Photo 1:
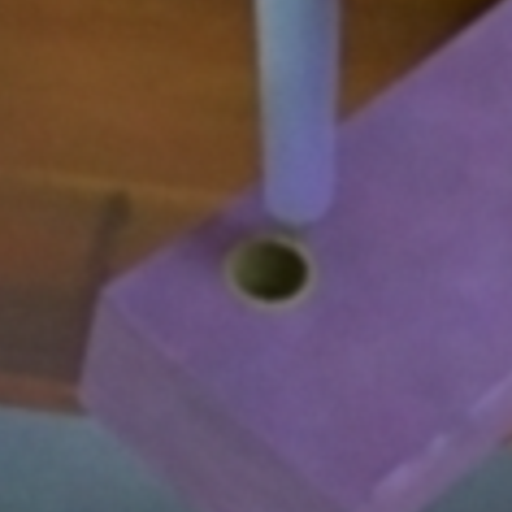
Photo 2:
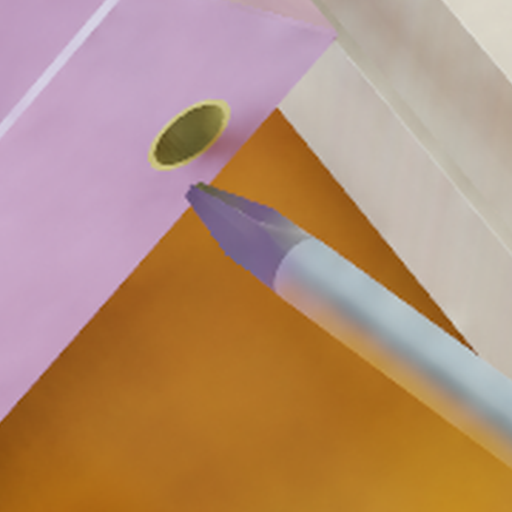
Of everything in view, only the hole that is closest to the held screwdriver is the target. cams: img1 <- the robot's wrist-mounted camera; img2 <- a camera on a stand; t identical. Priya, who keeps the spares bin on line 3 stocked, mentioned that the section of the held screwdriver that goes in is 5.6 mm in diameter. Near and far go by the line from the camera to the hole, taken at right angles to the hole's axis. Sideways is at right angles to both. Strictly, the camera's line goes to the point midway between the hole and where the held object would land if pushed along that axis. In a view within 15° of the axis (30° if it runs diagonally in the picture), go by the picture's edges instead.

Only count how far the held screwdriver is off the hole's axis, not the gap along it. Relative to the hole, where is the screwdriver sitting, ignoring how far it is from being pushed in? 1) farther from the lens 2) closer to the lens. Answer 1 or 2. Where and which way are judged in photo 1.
1
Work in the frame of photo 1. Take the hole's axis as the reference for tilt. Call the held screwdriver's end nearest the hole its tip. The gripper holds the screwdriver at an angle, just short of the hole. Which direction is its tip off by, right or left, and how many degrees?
Right, 5 degrees
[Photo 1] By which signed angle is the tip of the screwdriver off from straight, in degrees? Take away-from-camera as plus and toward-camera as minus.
+13°
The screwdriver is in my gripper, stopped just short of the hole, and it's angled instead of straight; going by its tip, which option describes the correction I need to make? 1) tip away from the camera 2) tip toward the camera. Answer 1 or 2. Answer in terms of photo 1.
2
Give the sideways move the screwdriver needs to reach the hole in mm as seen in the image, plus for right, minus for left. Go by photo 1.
-1.5 mm
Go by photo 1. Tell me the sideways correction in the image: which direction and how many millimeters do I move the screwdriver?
Left, 1.5 mm
